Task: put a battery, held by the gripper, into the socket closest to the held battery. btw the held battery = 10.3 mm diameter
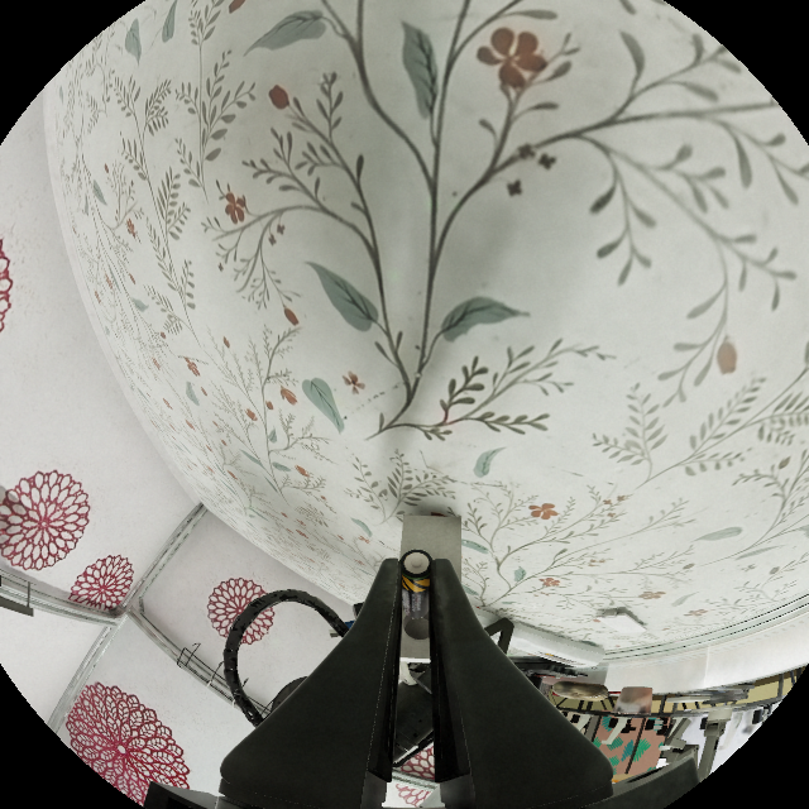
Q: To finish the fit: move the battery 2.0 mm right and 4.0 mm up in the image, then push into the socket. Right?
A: No. That move goes the wrong way. Tilt the battery's rear end 7° down in the image, pivoting on its leading end. Shift the battery 2.0 mm right and 4.0 mm down in the image. Then slide it straight in.
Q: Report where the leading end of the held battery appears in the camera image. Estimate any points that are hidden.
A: (416,607)
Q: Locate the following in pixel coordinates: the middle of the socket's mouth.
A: (420,624)
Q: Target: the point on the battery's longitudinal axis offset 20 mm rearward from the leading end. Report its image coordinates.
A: (416,590)
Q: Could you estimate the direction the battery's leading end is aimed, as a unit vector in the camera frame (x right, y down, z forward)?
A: [0.03, 0.81, 0.59]
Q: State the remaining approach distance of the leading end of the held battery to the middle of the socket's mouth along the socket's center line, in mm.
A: Can't tell exactly from nearly end-on: about 9 to 26 mm. A side view would settle it.
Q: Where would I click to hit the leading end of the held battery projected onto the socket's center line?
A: (421,616)
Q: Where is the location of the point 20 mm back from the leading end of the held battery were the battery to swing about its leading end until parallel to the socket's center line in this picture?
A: (416,596)
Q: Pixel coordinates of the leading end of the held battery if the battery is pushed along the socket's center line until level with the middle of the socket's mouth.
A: (415,616)
